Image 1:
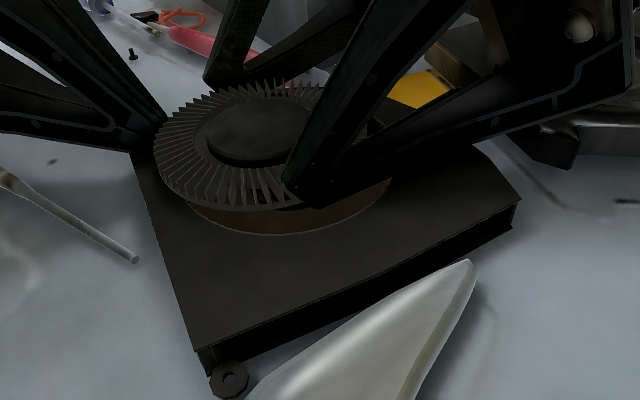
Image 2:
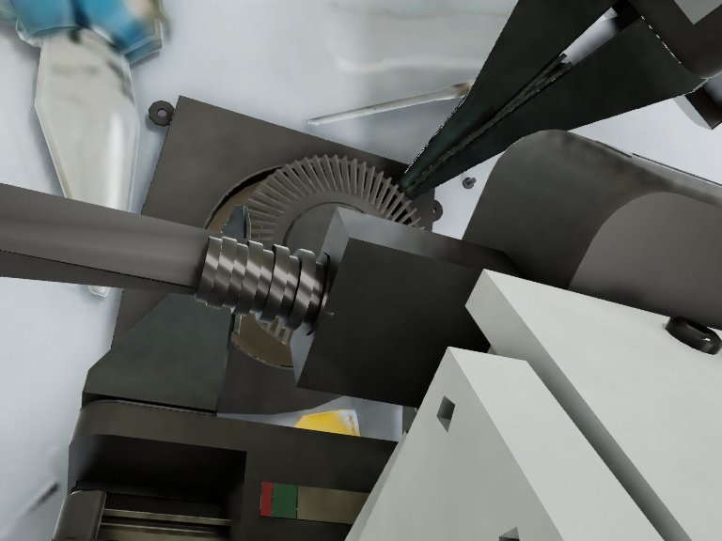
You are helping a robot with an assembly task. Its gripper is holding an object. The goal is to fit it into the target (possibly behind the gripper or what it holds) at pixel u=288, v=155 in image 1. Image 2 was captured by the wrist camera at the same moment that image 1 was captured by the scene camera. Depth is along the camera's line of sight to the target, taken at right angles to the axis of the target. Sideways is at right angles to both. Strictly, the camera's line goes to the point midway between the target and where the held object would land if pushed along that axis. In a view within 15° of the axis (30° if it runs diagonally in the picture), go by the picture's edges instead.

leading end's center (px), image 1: x=263, y=141
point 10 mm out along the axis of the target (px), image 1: x=284, y=125
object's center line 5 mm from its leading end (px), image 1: x=260, y=126
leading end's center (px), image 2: x=331, y=255
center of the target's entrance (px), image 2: x=304, y=265
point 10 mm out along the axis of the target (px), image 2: x=311, y=261
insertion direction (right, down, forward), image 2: [-0.30, 0.12, 0.95]
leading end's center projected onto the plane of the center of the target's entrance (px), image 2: x=330, y=256
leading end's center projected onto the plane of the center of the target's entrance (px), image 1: x=264, y=147

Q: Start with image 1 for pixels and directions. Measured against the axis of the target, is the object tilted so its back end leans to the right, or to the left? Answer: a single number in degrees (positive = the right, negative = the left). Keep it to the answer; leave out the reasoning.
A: 1

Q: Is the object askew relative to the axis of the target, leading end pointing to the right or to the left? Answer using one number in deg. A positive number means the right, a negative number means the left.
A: -1

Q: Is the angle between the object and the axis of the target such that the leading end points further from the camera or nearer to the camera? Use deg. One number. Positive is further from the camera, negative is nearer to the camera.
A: -1

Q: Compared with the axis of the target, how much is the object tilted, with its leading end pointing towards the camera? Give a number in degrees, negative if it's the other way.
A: 1

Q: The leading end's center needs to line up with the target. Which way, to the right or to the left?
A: right

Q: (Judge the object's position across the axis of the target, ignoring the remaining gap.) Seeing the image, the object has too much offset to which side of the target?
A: The left

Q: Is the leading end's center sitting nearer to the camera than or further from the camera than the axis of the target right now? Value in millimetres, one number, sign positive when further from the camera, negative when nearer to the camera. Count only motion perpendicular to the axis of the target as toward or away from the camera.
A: 5

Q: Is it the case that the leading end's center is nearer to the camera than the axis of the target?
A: no
